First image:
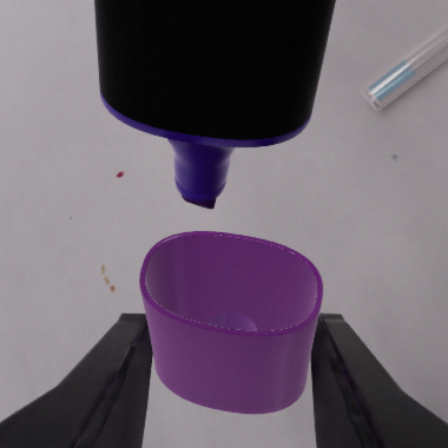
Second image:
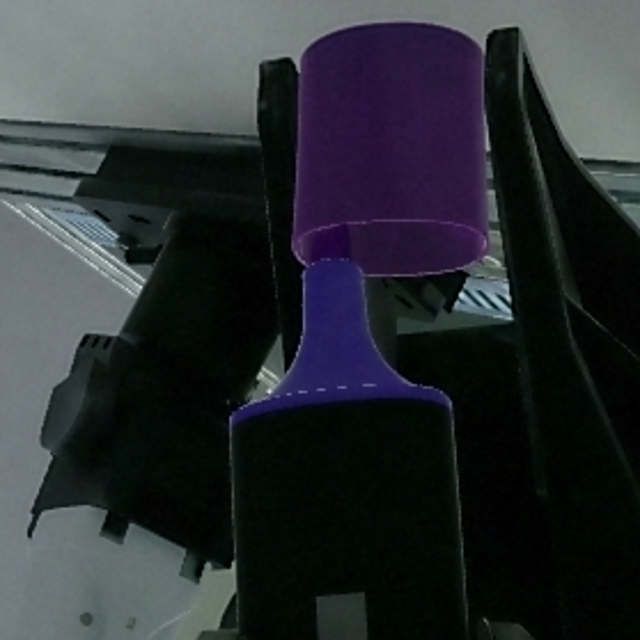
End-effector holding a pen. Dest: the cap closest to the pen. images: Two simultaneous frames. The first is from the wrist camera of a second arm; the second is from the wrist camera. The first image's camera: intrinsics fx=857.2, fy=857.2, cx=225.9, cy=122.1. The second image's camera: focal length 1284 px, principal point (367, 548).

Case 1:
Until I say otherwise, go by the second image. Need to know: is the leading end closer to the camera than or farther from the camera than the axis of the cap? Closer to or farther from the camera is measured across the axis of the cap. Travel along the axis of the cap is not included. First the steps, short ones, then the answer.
The second image: leading end at (330, 226), cap at (390, 249)
The first image: leading end at (199, 205), cap at (230, 280)
Let g be the gap along the axis, d the offset away from the second image's camera, and s the offset to the right in the second image
s ≈ -8.0 mm
In the second image it looks -2.9 mm out along the axis: 0.88 g + 0.47 d + 0.01 s = -2.9
In the first image it looks 11.4 mm out along the axis: 0.49 g - 0.84 d - 0.25 s = 11.4
Solving: g = 2.1 mm, d = -10.0 mm
Answer: Closer
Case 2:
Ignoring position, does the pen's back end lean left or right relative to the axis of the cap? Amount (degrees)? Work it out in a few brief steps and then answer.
Leading end at (330, 226)
50 mm back along its center line: (352, 602)
If it were straight, that would be at (322, 604)
The difference has a component of 29.4 px right
At about 8.42 px/mm, that's 29.4 / 8.42 = 3.5 mm
Its back end leans asin(3.5 / 50) = 4° that way, so its leading end points left
Answer: 4° right
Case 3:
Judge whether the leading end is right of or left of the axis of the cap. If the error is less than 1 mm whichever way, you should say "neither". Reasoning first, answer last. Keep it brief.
Leading end at (330, 226), cap at (390, 249)
Gap along the axis ≈ 2.2 mm
Pushed straight in, it lands at (331, 211)
Its miss has a component of 60.2 px left
Scale that way ≈ 7.51 px/mm
Offset = 60.2 / 7.51 = 8.0 mm
Answer: Left
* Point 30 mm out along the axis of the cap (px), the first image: (230, 155)
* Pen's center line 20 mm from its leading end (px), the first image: (205, 122)
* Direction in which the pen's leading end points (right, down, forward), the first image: [-0.07, 0.63, 0.77]
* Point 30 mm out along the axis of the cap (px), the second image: (389, 456)
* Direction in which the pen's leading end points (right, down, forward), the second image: [-0.06, -0.96, 0.27]
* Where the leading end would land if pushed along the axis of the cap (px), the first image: (199, 213)
